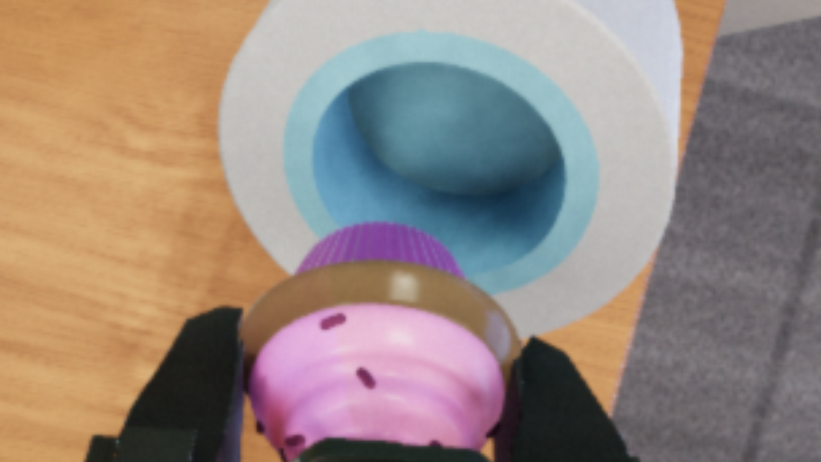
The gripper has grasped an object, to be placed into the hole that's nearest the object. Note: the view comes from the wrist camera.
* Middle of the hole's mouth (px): (435, 177)
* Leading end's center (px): (379, 275)
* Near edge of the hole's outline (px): (472, 69)
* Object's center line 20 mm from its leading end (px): (377, 352)
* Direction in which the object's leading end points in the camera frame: [0.04, -0.72, 0.70]
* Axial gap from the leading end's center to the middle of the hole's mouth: 23.0 mm
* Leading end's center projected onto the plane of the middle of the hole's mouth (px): (404, 205)
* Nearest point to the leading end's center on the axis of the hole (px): (413, 247)
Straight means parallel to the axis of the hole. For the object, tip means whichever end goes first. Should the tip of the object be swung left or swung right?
It should be swung right.
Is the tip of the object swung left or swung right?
It's swung left.
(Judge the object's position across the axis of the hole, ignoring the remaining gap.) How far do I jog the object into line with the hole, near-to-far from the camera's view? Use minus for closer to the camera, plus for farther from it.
-9.6 mm
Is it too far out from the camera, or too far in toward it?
Too far out from the camera, 9.6 mm.
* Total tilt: 12 degrees
